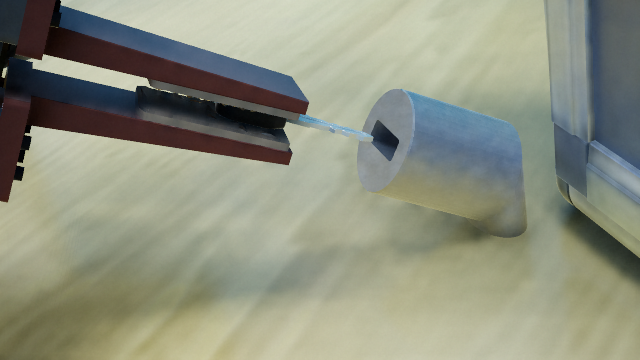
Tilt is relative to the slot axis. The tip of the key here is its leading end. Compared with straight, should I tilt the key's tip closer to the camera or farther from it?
Farther from the camera.
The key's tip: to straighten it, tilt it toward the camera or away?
Away, by 15°.
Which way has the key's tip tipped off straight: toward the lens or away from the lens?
Toward the lens, by 15°.
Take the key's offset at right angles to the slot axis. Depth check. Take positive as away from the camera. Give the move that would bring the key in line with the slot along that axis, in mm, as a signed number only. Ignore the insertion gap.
+10.2
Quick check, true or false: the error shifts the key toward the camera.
True
